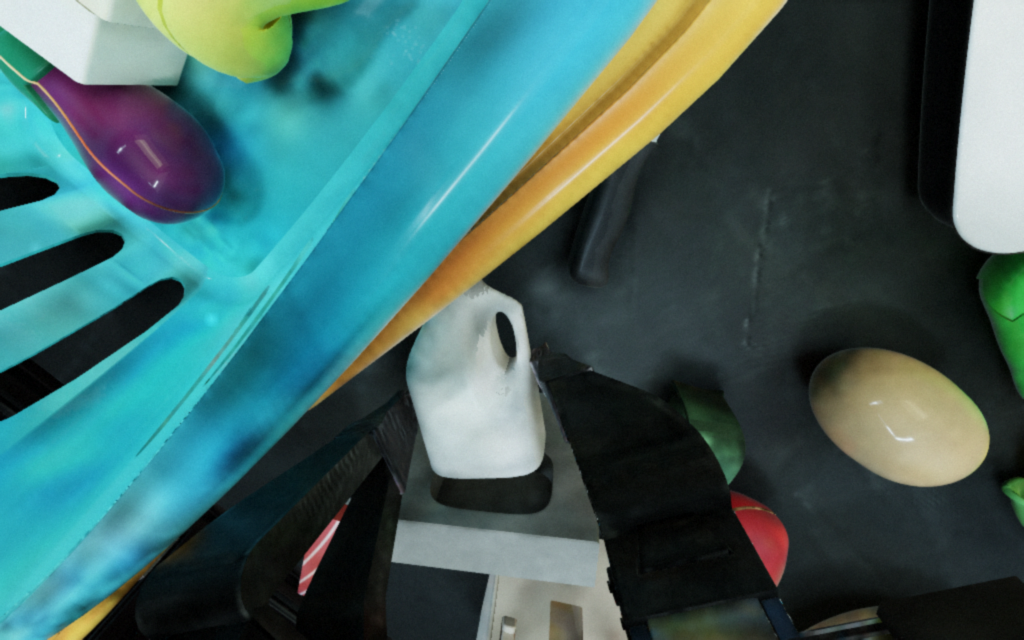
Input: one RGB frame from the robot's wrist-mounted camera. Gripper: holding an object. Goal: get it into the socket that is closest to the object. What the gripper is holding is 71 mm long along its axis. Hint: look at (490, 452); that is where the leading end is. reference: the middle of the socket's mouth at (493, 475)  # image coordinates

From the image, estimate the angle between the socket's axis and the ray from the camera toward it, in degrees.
43.3 deg

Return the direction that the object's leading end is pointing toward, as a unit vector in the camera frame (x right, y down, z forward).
[0.16, 0.91, 0.38]

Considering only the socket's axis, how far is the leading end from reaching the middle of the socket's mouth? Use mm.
6.3 mm

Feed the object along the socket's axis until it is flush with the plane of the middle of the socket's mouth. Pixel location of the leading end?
(491, 465)

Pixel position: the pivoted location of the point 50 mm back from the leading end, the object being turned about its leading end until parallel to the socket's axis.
(484, 334)

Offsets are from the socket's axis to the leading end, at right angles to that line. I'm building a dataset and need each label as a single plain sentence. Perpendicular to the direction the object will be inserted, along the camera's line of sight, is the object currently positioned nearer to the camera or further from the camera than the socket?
It is positioned further from the camera.

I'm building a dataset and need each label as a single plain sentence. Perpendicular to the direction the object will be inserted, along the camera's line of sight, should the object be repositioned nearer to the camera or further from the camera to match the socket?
It should be repositioned nearer to the camera.

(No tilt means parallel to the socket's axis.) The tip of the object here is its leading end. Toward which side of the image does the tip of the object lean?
Right

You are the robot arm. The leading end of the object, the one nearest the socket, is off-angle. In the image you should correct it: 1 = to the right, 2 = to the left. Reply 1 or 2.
2

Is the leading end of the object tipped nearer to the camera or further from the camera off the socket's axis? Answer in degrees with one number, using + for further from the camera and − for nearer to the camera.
-5.1

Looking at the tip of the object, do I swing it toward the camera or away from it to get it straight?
Away

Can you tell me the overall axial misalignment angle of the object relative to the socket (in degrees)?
9.3 deg
